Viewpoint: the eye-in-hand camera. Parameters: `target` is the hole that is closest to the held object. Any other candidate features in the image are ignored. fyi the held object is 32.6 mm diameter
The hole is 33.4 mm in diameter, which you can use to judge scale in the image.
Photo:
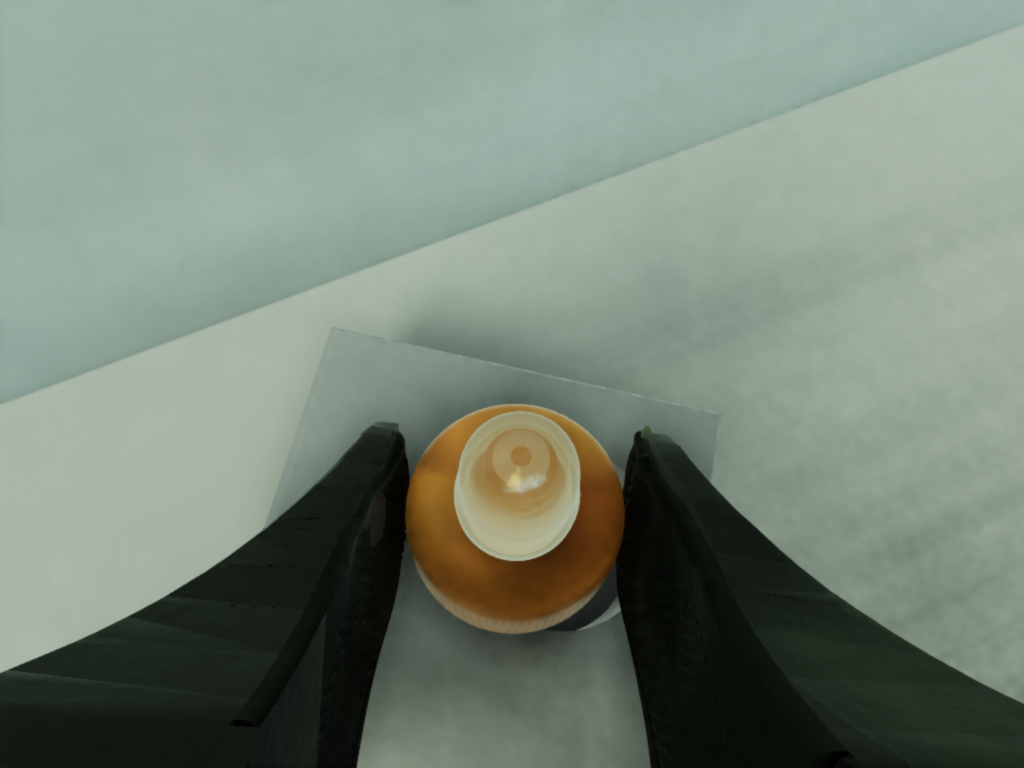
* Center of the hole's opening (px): (561, 534)
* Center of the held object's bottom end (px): (513, 525)
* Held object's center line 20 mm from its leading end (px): (514, 499)
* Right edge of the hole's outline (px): (653, 534)
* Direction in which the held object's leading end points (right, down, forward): [-0.01, 0.35, 0.94]
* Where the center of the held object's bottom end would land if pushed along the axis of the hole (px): (511, 540)
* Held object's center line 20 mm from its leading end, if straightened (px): (516, 502)

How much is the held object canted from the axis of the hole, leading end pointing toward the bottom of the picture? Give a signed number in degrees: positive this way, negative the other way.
+1

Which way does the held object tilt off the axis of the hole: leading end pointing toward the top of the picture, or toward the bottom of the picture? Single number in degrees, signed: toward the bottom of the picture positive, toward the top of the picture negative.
+1

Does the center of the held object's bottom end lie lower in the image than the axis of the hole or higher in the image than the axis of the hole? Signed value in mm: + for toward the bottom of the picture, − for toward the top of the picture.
+1

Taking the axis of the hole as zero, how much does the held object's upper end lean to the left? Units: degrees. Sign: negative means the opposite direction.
+1
